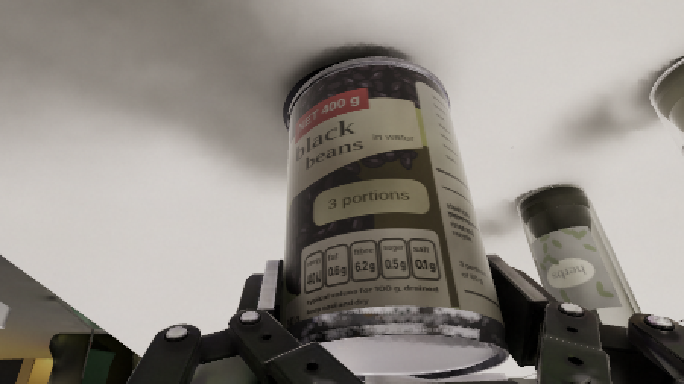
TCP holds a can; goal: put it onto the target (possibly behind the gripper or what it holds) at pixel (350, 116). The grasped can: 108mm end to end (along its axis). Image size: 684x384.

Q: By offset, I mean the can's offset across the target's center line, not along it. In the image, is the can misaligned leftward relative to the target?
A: No

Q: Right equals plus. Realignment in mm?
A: -7.5 mm

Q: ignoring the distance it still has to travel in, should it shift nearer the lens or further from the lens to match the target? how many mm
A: further from the lens, 5.3 mm
